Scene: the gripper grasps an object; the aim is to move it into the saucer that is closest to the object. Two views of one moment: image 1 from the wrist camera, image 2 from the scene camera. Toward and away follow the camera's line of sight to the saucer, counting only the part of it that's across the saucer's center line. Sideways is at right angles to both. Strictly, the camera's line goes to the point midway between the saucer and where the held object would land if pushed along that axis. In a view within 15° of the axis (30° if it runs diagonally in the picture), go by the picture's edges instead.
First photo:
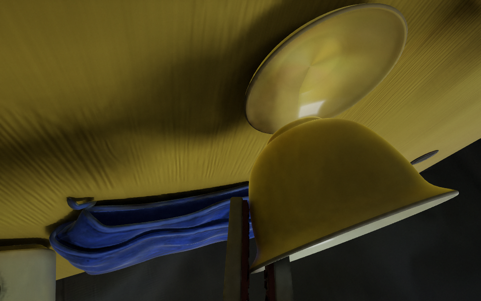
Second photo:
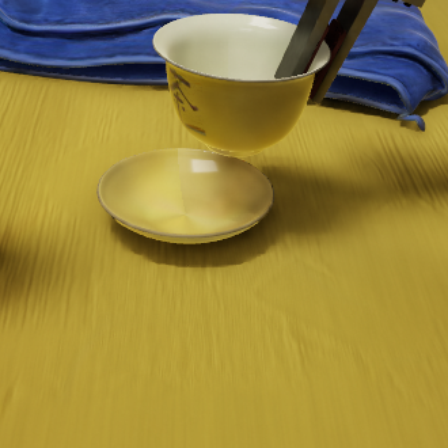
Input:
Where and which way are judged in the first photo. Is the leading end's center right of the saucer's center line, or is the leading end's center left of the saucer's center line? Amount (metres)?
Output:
0.026 m left
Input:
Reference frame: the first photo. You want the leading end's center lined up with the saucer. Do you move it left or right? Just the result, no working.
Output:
right
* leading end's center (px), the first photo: [295, 136]
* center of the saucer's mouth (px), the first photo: [322, 86]
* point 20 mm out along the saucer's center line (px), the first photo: [339, 113]
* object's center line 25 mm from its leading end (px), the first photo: [315, 177]
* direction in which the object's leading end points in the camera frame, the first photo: [-0.31, -0.84, 0.45]
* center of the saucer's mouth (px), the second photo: [186, 188]
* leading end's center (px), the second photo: [235, 142]
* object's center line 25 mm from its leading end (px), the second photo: [238, 100]
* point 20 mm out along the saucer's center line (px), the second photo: [187, 155]
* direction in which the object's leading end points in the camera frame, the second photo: [-0.08, 0.81, 0.58]
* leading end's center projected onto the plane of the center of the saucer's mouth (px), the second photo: [232, 180]
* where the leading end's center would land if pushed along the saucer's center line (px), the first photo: [278, 102]
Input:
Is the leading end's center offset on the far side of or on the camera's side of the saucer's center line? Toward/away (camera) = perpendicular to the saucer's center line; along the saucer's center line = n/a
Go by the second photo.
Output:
far side
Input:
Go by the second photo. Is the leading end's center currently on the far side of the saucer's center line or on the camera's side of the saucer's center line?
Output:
far side
